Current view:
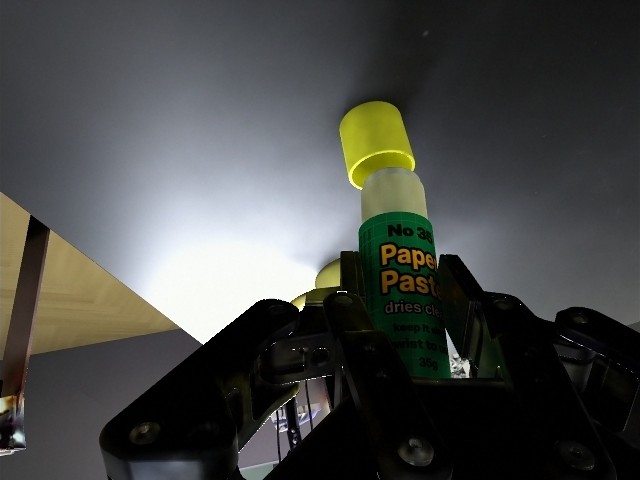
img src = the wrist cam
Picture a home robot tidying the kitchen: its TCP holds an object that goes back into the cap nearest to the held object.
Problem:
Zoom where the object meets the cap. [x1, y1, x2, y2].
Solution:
[240, 90, 550, 400]
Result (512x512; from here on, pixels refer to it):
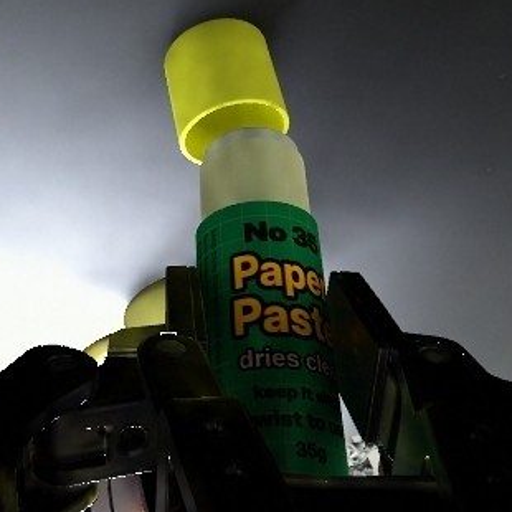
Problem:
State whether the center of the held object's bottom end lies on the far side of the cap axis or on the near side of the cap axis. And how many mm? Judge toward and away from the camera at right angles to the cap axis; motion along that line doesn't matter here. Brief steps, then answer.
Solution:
Leading end at (250, 156), cap at (234, 135)
Gap along the axis ≈ 9.6 mm
Pushed straight in, it lands at (242, 127)
Its miss has a component of 5.7 px to the near side
Scale that way ≈ 2.08 px/mm
Offset = 5.7 / 2.08 = 2.7 mm
Answer: Near side, 2.7 mm
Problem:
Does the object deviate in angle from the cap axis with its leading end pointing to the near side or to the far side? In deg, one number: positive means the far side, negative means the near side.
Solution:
6
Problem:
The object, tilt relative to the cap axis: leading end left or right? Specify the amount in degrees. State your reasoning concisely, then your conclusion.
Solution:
Leading end at (250, 156)
50 mm back along its center line: (263, 328)
If it were straight, that would be at (295, 332)
The difference has a component of 30.6 px left
At about 4.39 px/mm, that's 30.6 / 4.39 = 7.0 mm
Its back end leans asin(7.0 / 50) = 8° that way, so its leading end points right
Answer: Right, 8°
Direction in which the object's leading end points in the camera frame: [0.03, -0.86, 0.52]
